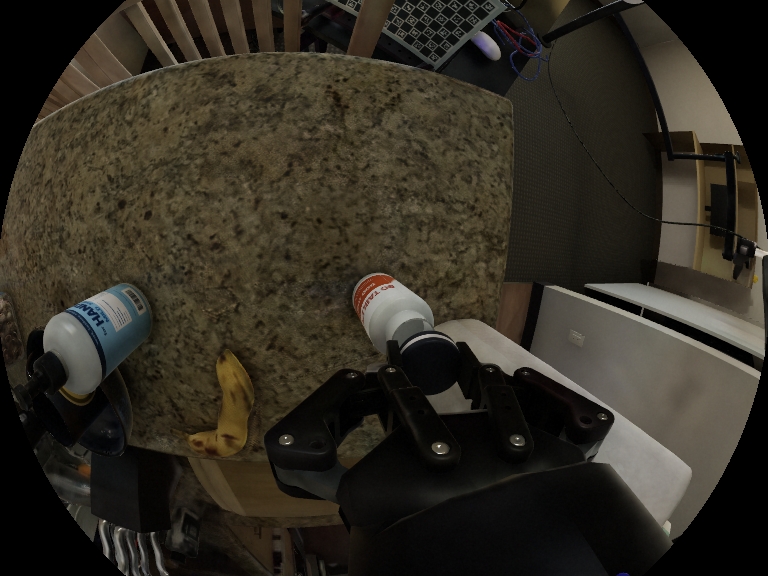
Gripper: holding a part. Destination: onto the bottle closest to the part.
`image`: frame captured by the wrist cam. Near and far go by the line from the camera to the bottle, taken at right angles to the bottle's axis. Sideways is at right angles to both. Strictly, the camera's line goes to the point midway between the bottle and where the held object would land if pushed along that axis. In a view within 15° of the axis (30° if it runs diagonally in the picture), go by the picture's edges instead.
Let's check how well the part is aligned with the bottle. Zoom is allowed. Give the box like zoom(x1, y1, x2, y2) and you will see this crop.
zoom(370, 300, 490, 420)
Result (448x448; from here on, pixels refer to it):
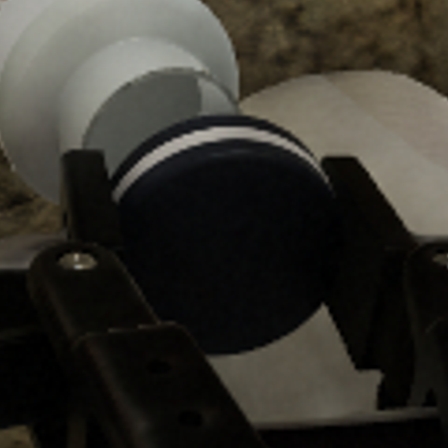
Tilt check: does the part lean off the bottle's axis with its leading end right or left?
Right
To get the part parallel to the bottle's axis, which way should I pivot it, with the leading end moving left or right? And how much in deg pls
Left, 12.0 degrees
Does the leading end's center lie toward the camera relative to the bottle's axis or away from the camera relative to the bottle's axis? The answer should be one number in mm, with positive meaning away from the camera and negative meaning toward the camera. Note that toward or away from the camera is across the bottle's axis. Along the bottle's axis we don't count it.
8
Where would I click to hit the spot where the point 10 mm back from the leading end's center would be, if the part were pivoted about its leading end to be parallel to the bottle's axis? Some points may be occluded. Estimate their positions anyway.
(239, 246)
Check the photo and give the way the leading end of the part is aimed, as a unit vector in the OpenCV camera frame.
[-0.01, -0.27, 0.96]
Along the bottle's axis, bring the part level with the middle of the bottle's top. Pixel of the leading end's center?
(184, 182)
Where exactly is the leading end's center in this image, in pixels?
(214, 217)
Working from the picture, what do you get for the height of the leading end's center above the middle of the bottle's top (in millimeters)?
14 mm
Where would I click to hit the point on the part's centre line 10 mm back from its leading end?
(224, 248)
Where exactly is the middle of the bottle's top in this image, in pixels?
(164, 150)
